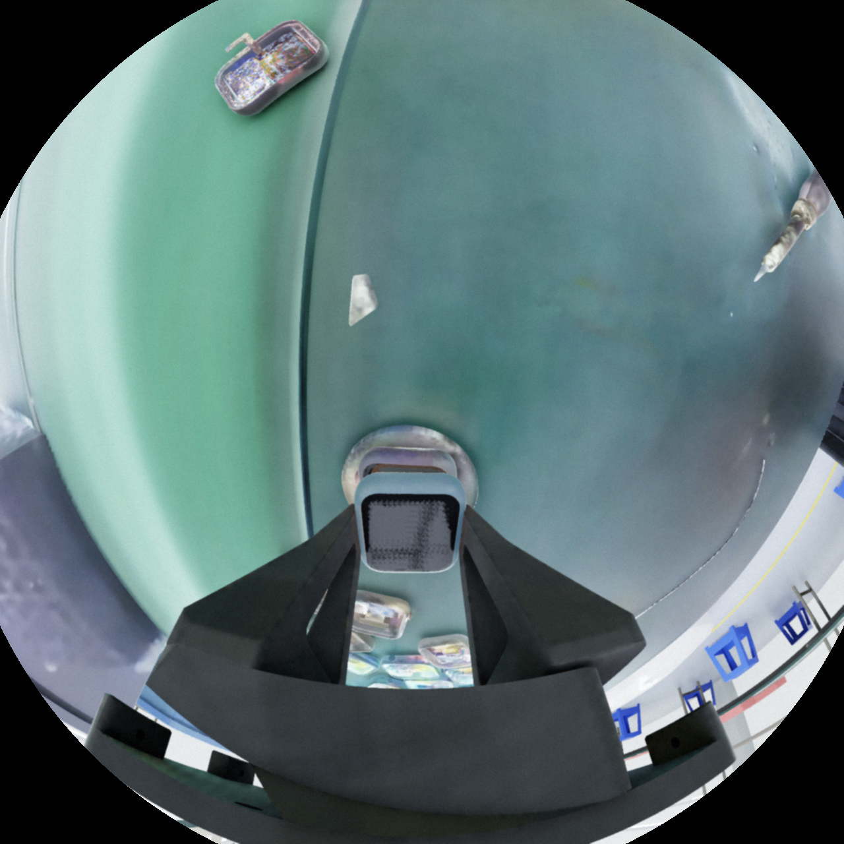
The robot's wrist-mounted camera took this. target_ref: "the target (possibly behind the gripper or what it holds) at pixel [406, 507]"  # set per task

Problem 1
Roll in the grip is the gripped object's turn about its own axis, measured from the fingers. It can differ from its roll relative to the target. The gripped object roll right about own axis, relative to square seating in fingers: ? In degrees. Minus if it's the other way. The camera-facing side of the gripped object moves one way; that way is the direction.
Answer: 1
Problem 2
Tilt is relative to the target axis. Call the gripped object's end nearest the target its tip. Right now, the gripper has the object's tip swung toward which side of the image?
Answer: Left
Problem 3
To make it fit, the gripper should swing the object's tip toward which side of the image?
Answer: Right
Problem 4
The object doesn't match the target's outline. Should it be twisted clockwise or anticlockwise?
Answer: anticlockwise
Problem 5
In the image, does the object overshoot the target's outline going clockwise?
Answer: Yes.
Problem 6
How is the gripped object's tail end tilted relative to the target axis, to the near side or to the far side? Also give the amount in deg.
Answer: Near side, 1°
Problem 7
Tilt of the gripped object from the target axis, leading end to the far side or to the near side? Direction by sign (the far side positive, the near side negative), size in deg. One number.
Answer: 1
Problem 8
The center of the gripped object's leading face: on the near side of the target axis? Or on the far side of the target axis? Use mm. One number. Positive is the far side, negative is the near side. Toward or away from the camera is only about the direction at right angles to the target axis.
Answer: -0.5
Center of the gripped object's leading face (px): (409, 520)
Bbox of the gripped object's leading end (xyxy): [354, 470, 466, 557]
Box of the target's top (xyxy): [360, 462, 451, 544]
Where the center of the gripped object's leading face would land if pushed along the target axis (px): (412, 507)
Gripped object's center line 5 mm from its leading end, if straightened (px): (407, 529)
